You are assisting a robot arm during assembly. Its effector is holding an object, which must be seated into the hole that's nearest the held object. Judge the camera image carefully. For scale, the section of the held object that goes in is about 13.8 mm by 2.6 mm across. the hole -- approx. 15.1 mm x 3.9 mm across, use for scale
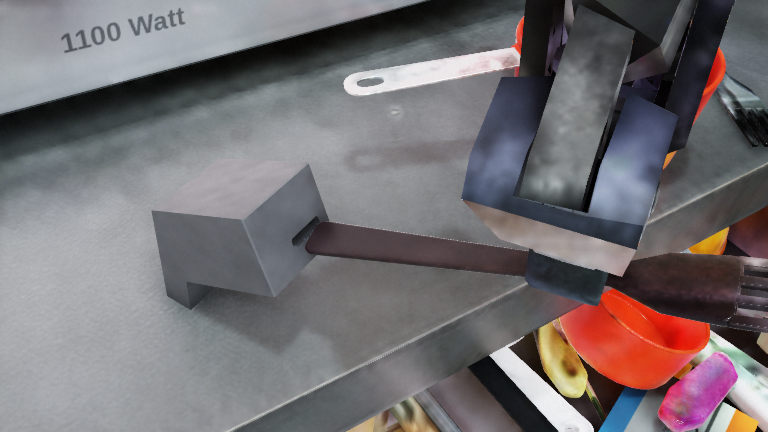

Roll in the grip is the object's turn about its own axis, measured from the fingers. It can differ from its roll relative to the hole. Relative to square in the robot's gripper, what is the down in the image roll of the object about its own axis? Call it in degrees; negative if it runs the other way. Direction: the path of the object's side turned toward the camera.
2
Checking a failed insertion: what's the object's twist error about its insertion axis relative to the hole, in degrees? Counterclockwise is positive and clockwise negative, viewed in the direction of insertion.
12°
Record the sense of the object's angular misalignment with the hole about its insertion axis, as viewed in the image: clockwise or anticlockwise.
anticlockwise
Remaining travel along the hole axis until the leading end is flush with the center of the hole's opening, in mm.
3.7 mm
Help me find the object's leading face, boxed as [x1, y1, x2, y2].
[301, 220, 321, 253]
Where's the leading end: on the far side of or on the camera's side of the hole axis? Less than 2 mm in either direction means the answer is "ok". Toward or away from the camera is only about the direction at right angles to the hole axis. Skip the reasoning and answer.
ok
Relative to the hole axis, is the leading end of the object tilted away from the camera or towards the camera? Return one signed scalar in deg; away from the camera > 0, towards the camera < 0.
-7
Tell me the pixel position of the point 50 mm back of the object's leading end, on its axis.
[450, 254]
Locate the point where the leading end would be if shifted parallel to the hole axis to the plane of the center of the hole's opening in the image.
[303, 235]
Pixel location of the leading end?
[311, 236]
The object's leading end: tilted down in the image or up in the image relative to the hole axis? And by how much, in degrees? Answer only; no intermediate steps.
up, 1°
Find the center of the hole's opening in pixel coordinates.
[306, 232]
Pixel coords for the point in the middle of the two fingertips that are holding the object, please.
[572, 269]
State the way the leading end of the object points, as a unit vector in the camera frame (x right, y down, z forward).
[-0.88, -0.09, 0.47]
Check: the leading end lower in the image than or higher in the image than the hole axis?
lower
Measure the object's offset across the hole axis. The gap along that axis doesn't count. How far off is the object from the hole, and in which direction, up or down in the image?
1.3 mm down
